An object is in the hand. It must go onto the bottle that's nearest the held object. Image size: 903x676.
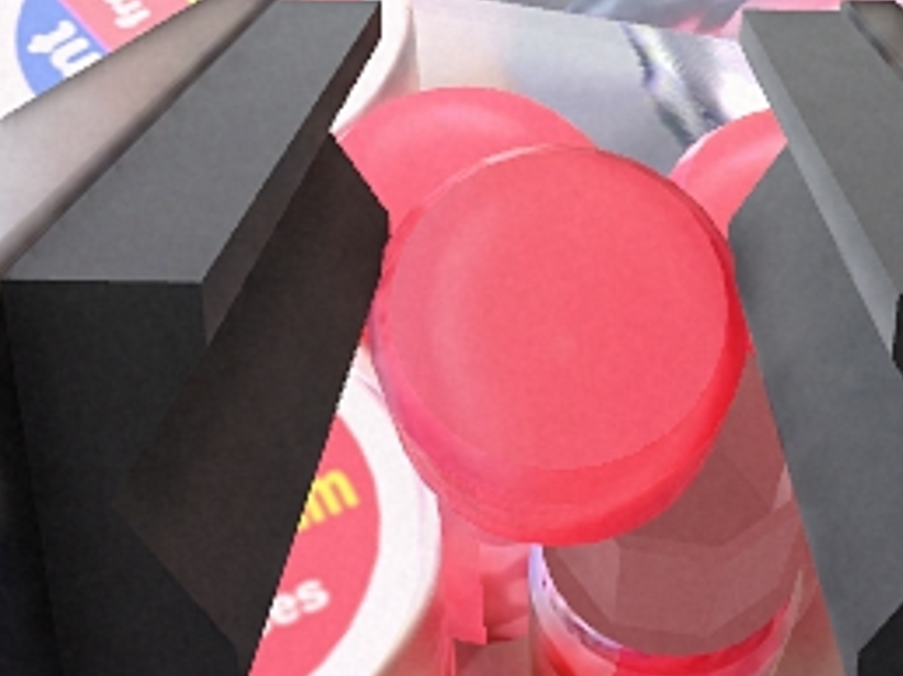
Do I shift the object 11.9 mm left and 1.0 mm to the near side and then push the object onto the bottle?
No. That move goes the wrong way. Swing the object's tail end 14 degrees to the far side, pivoting on its leading end. Move the object 11.9 mm right and 1.0 mm to the near side. Then push it straight on.

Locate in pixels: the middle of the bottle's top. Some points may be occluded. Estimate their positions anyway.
(687, 445)

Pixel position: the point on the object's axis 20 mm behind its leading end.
(559, 302)

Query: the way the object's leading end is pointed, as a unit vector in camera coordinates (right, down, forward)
[-0.05, 0.26, 0.96]

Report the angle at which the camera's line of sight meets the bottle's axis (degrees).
29 degrees

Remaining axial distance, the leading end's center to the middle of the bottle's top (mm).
7.3 mm

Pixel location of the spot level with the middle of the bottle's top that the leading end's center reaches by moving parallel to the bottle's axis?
(557, 424)
